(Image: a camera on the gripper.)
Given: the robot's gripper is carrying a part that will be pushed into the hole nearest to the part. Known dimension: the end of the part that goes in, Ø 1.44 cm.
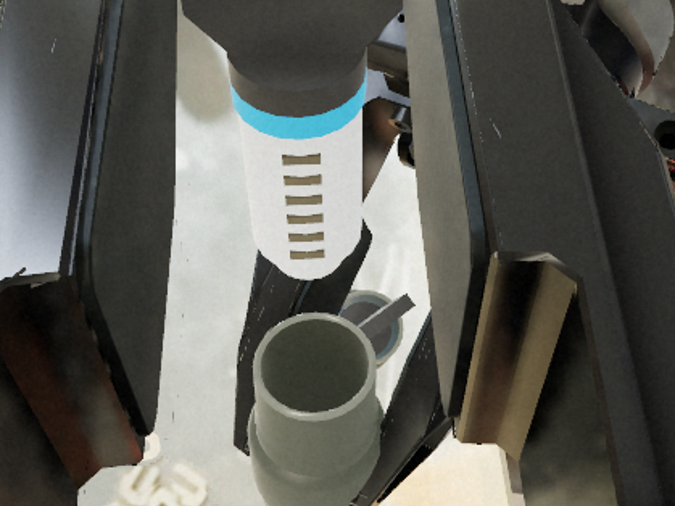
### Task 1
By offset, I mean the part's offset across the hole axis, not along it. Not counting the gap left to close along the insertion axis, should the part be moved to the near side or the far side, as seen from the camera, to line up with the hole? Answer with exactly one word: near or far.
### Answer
far
